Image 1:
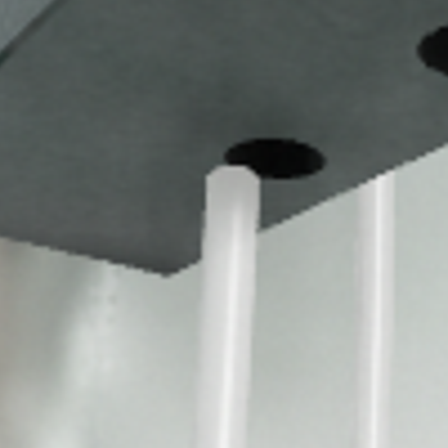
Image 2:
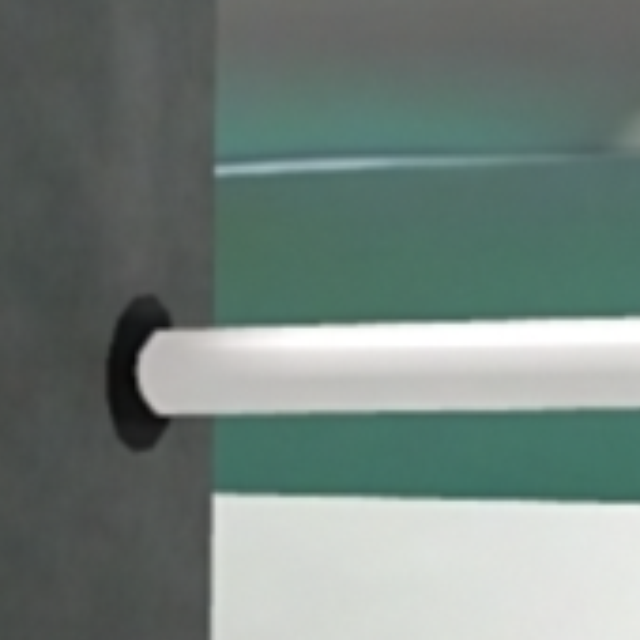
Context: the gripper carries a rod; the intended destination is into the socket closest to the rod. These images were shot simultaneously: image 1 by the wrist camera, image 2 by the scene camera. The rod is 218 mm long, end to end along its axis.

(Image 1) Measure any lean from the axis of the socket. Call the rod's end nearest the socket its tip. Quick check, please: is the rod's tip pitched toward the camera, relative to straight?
No

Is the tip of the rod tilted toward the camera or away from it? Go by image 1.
away

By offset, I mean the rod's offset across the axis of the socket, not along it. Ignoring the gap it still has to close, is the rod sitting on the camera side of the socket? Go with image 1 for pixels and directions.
Yes

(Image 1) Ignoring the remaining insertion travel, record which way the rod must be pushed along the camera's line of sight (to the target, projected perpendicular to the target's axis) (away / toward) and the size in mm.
Away, 3 mm

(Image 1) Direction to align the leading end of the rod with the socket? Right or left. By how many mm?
4 mm right

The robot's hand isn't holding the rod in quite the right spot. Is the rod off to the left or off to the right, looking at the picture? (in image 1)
It's off to the left.
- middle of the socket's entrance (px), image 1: [275, 159]
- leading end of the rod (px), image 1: [233, 173]
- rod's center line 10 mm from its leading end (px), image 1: [227, 277]
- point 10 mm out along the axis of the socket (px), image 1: [270, 262]
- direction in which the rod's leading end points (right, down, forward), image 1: [0.07, -0.98, 0.20]
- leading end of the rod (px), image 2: [152, 372]
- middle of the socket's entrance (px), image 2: [143, 373]
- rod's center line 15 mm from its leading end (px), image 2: [402, 367]
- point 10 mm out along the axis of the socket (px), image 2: [304, 380]
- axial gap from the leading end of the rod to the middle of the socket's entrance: 3 mm
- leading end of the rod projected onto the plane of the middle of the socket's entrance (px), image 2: [106, 370]
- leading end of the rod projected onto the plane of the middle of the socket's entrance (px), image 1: [235, 144]
